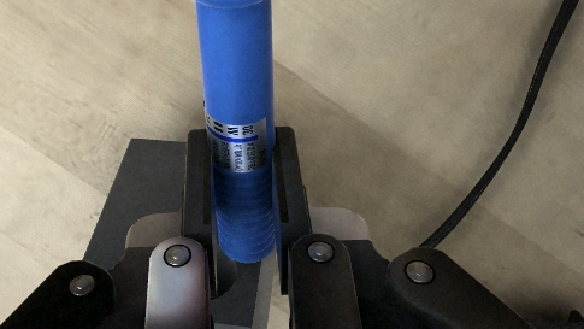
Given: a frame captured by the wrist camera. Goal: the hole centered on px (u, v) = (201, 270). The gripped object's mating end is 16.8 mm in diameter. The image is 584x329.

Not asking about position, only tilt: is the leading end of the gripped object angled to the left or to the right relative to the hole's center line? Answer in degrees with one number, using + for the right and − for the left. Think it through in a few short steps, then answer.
Leading end at [247, 239]
50 mm back along its center line: [239, 110]
If it were straight, that would be at [241, 106]
The difference has a component of 2.0 px to the left
At about 4.13 px/mm, that's 2.0 / 4.13 = 0.5 mm
Its rear end leans asin(0.5 / 50) = 1° that way, so its leading end points to the right
So: +1

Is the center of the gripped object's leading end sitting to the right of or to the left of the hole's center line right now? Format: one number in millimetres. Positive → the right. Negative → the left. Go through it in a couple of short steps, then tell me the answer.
Leading end at [247, 239], hole at [201, 270]
Gap along the axis ≈ 15.9 mm
Pushed straight in, it lands at [249, 273]
Its miss has a component of 47.2 px to the right
Scale that way ≈ 3.28 px/mm
Offset = 47.2 / 3.28 = 14.4 mm
So: +14.4

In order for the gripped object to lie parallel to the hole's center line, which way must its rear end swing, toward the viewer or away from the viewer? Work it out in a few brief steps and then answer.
Leading end at [247, 239]
50 mm back along its center line: [239, 110]
If it were straight, that would be at [241, 106]
The difference has a component of 4.1 px toward the viewer
At about 2.68 px/mm, that's 4.1 / 2.68 = 1.5 mm
Its rear end leans asin(1.5 / 50) = 2° that way, so its leading end points away from the viewer
So: away

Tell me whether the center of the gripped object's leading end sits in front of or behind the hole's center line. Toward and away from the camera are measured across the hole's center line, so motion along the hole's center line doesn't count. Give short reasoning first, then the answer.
Leading end at [247, 239], hole at [201, 270]
Gap along the axis ≈ 15.9 mm
Pushed straight in, it lands at [249, 273]
Its miss has a component of 6.6 px toward the viewer
Scale that way ≈ 2.78 px/mm
Offset = 6.6 / 2.78 = 2.4 mm
So: in front
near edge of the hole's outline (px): [203, 301]
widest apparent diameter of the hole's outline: 71 px
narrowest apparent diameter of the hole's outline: 59 px
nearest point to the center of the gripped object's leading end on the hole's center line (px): [197, 236]
